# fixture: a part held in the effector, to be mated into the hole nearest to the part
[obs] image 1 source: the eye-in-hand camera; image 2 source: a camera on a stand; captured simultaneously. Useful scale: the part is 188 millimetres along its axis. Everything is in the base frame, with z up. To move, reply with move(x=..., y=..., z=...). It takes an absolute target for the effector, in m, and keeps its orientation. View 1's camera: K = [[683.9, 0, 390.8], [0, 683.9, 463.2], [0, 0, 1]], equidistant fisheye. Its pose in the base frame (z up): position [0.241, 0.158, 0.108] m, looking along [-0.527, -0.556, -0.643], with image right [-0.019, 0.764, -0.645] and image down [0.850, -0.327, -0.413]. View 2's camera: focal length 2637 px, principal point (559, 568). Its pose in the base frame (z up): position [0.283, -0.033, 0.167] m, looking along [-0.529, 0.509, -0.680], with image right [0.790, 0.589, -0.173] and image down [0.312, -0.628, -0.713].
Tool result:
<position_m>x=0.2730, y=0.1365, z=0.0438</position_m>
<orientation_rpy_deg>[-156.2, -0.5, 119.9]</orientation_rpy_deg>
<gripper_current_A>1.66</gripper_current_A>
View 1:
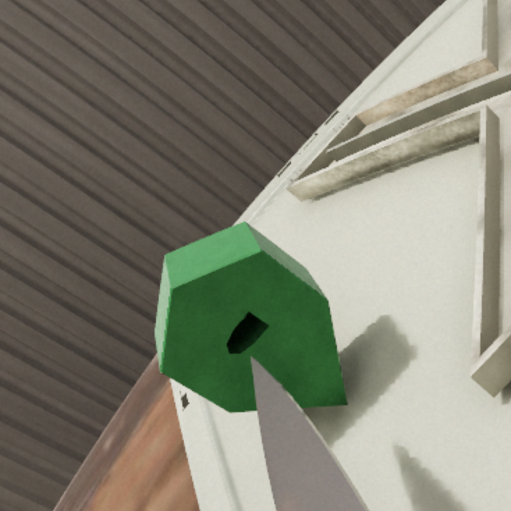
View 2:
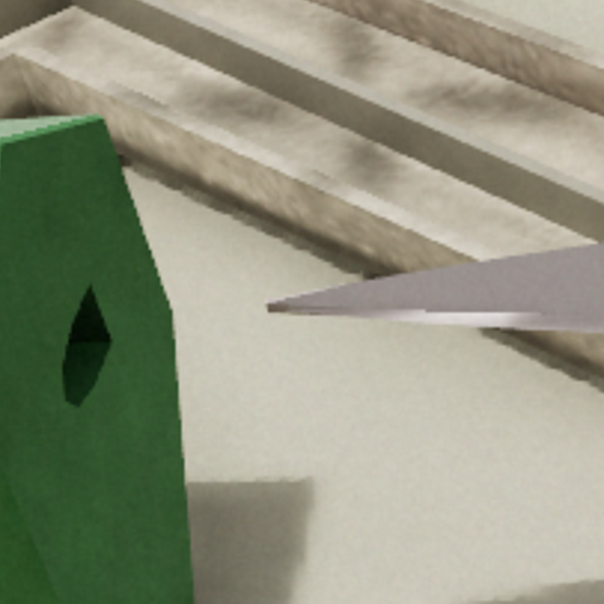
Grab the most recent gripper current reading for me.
1.66 A
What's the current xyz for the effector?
x=0.2730, y=0.1365, z=0.0438
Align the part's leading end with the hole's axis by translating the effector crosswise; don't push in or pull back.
move(x=0.2738, y=0.1351, z=0.0412)
